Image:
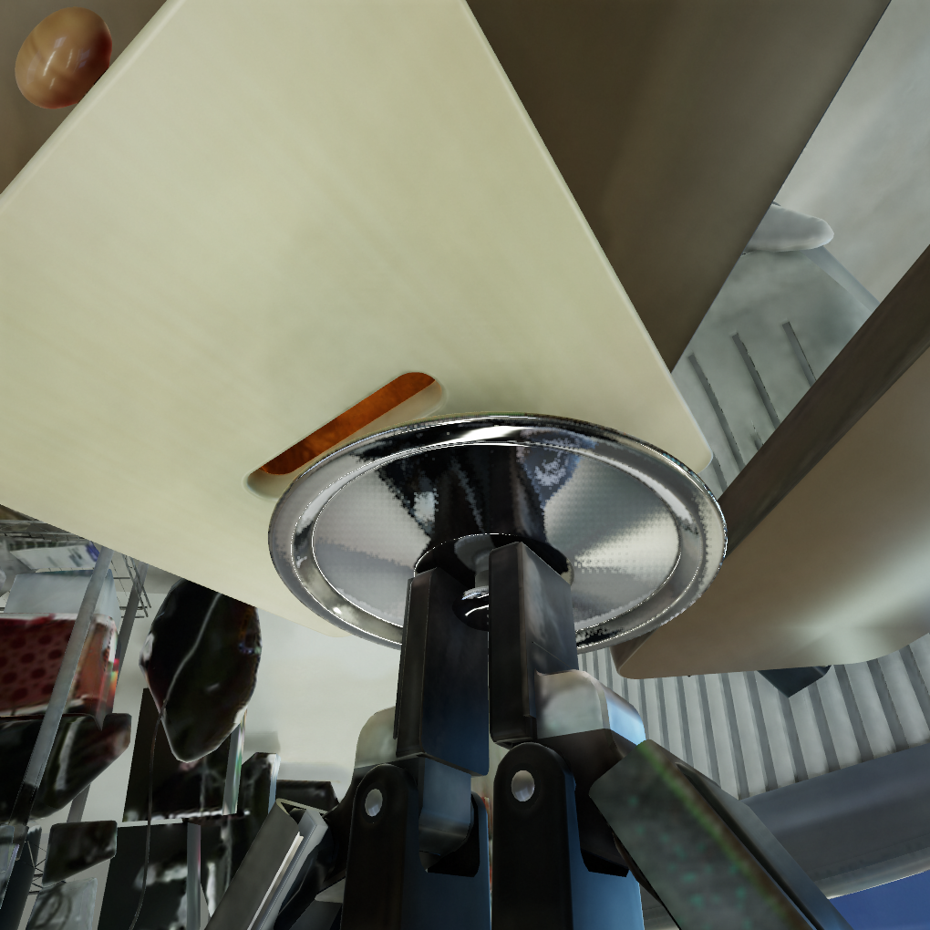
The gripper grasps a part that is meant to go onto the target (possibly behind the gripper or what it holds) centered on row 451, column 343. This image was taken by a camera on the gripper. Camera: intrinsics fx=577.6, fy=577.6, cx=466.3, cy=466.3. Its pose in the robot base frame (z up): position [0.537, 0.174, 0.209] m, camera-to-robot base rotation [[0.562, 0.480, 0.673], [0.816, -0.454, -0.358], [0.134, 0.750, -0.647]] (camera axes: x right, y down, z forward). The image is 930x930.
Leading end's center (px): (477, 561)
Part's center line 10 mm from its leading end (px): (477, 601)
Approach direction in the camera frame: [-0.13, -0.75, 0.65]
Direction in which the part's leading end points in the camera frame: [0.02, -0.76, 0.65]
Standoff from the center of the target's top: 0.0290 m
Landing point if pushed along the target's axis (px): (461, 465)
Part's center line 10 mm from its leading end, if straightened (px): (484, 600)

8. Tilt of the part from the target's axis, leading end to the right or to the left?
Right

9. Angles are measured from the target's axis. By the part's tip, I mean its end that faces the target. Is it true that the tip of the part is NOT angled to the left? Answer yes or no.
yes

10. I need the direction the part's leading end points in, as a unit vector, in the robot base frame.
[0.09, 0.13, -0.99]

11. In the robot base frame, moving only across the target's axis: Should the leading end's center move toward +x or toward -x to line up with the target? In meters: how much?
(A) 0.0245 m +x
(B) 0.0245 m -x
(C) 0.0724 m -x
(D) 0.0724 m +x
B

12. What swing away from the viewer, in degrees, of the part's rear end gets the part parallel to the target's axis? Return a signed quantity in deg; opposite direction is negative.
0

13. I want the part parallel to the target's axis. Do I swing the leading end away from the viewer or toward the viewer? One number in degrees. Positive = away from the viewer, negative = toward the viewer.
0

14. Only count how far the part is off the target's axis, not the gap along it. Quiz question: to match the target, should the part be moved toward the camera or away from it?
Toward it

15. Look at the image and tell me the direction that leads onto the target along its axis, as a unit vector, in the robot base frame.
[0.00, 0.00, -1.00]
